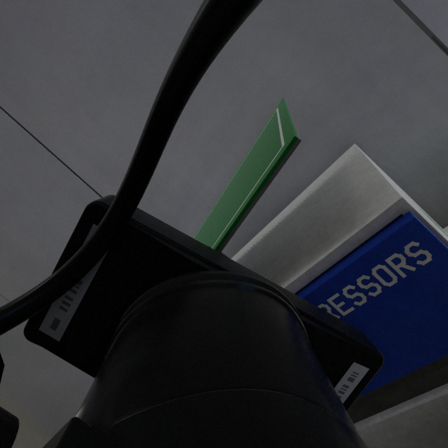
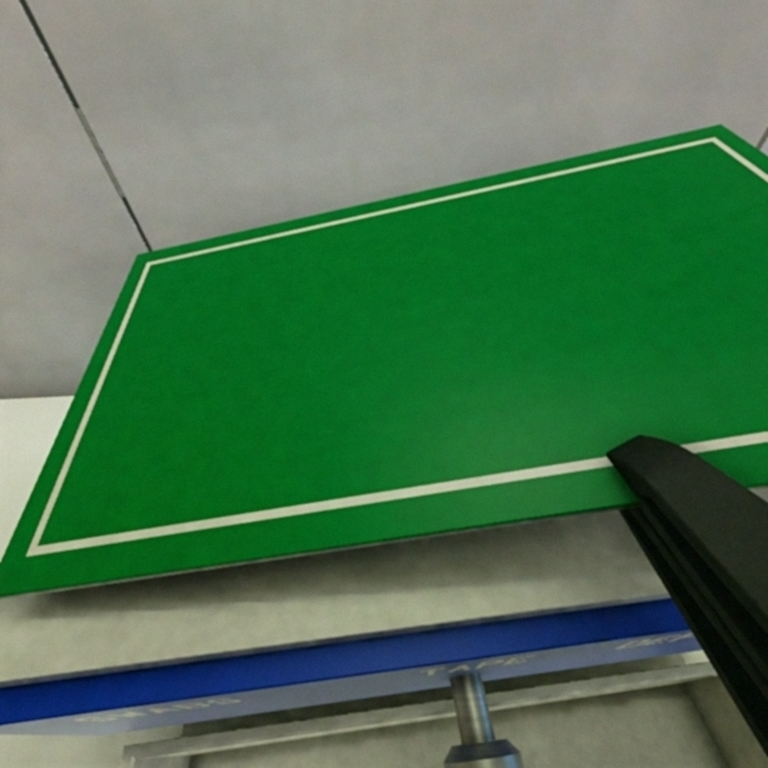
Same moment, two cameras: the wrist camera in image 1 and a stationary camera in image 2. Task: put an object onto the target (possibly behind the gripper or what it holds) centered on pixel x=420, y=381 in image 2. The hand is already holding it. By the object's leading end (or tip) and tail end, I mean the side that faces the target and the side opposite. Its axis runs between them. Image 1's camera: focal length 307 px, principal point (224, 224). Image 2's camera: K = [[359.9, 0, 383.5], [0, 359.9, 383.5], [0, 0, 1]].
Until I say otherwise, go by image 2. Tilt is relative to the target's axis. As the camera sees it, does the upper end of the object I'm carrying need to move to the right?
Yes

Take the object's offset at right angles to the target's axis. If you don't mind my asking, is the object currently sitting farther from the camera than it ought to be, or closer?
closer

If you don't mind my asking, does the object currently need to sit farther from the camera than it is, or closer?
farther

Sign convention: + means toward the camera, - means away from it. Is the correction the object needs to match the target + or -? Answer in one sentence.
The correction is -.

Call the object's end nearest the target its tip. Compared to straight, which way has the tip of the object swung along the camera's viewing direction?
Away from the camera

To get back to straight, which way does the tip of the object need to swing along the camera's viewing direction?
Toward the camera

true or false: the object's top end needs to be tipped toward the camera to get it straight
false

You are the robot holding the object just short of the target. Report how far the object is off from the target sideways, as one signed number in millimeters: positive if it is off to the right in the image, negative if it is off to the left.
+5.2 mm

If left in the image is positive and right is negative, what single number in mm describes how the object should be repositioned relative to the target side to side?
+5.2 mm
